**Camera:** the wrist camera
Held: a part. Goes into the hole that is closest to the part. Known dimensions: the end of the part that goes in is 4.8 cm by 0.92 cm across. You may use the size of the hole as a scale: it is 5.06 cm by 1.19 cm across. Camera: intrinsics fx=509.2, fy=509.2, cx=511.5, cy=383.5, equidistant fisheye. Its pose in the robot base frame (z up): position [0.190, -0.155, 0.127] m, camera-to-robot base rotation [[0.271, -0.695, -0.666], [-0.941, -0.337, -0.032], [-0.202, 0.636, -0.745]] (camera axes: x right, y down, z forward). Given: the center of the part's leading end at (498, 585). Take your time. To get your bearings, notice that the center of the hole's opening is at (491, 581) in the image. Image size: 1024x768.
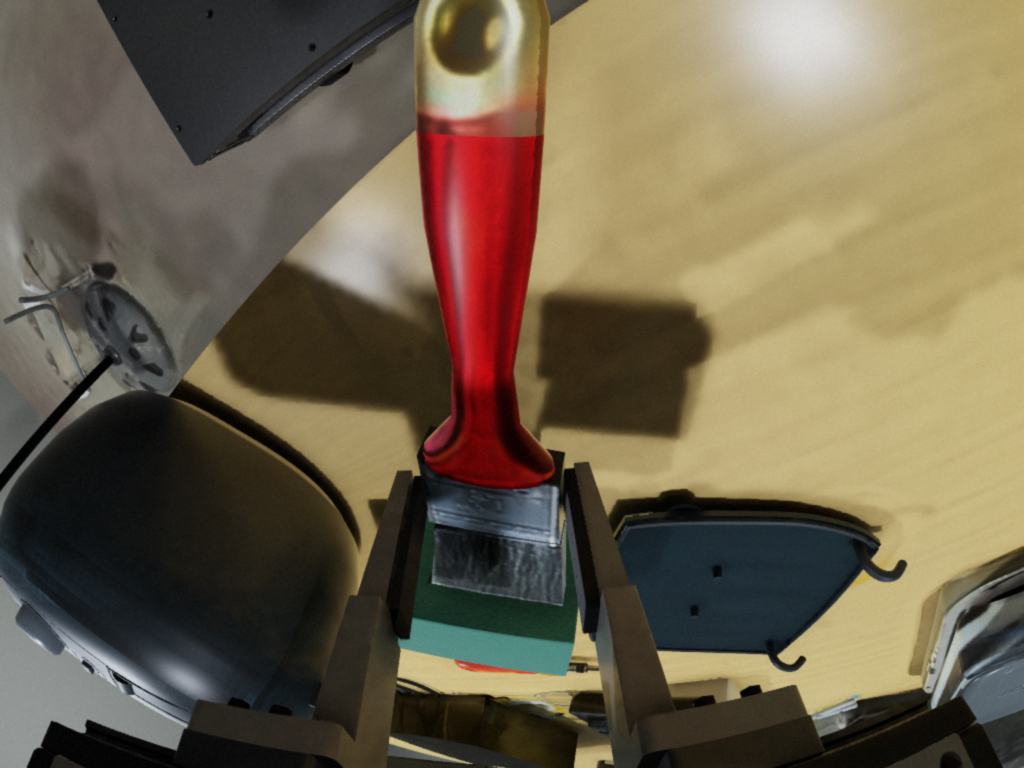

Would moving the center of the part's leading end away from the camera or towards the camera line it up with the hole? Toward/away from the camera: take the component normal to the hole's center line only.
away

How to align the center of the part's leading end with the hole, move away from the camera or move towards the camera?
away

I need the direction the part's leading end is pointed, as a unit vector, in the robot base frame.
[-0.96, -0.29, -0.01]

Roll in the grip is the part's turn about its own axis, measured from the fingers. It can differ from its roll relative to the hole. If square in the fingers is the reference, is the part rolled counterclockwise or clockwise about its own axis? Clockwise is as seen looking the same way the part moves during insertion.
clockwise

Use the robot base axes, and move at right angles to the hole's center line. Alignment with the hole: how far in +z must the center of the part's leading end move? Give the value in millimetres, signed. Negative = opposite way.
-10.2

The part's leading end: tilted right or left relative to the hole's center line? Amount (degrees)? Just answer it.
0°

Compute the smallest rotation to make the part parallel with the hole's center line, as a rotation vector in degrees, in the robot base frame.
[0, 0, 0]

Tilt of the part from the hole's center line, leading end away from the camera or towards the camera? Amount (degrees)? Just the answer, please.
0°

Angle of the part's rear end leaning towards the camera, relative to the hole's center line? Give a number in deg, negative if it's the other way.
0

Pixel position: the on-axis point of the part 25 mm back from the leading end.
(495, 550)

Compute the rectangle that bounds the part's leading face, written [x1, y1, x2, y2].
[431, 562, 565, 606]

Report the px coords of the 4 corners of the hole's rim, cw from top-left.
(434, 558), (555, 576), (551, 602), (427, 583)

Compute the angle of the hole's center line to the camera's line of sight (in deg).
28

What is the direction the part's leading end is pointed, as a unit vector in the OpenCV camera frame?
[0.02, 0.76, 0.65]

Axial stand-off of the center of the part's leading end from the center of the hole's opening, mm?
18.1 mm

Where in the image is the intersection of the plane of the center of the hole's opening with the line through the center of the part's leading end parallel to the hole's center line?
(500, 605)

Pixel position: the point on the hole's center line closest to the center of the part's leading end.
(488, 559)
